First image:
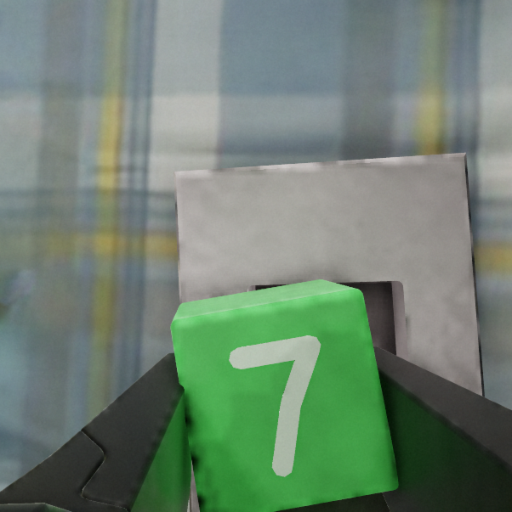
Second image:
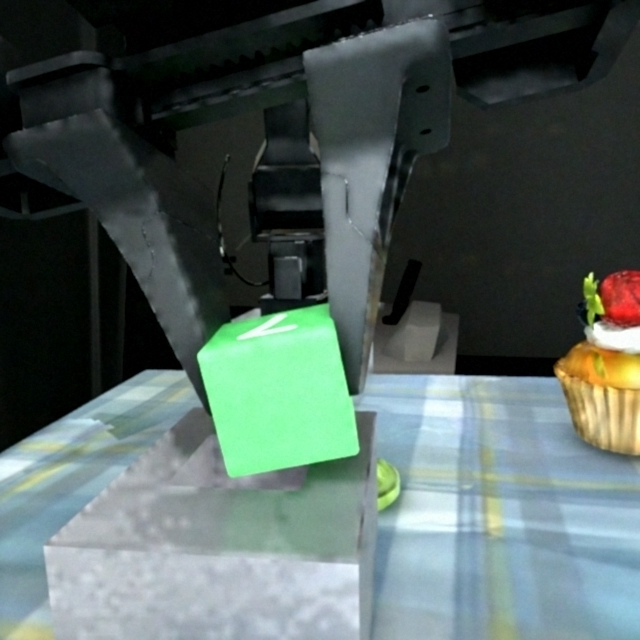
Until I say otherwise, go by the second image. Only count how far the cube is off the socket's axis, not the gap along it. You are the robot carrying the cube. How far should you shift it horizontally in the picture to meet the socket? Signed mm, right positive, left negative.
-12.1 mm

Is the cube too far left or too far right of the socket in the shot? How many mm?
Right, 12.1 mm

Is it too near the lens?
Yes

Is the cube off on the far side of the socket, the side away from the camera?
No

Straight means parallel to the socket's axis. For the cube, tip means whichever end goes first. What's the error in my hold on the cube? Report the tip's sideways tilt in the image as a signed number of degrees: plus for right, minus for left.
10.4°

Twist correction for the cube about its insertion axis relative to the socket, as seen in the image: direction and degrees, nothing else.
clockwise 6.9°

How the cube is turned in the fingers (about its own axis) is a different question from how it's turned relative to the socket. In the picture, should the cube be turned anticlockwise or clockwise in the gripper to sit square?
clockwise
